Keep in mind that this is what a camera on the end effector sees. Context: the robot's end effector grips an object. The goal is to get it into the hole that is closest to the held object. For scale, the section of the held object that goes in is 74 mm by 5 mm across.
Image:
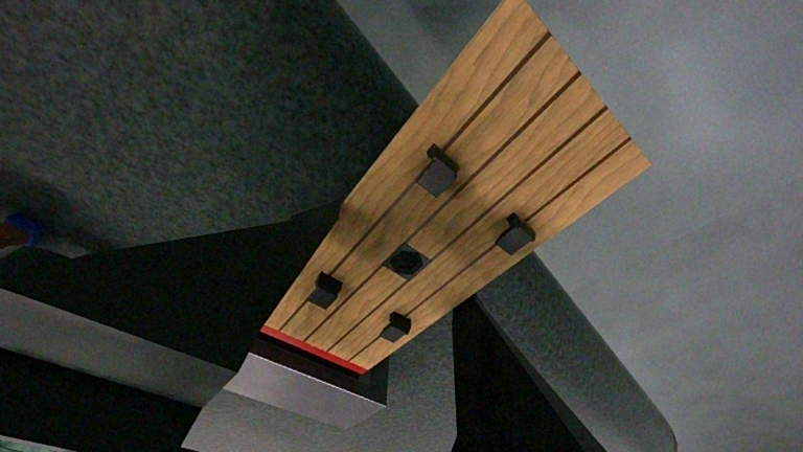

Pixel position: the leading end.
[310, 348]
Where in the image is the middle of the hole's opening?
[306, 351]
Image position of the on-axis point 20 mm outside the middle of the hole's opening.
[323, 336]
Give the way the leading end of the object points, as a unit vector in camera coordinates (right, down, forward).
[-0.63, 0.64, 0.43]
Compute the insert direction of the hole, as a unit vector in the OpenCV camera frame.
[-0.63, 0.64, 0.45]
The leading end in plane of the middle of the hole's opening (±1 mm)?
No
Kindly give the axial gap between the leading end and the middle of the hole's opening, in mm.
8.2 mm
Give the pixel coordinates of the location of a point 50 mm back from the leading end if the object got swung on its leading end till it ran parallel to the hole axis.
[358, 304]
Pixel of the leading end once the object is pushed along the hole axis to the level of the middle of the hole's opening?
[304, 354]
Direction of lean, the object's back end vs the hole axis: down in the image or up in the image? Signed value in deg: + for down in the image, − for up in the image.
-1
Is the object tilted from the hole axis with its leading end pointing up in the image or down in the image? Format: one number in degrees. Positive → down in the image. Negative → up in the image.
+1
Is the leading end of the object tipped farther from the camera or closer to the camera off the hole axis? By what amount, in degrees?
Closer, 1°
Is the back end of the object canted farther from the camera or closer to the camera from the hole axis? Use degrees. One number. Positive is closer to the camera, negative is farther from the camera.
-1
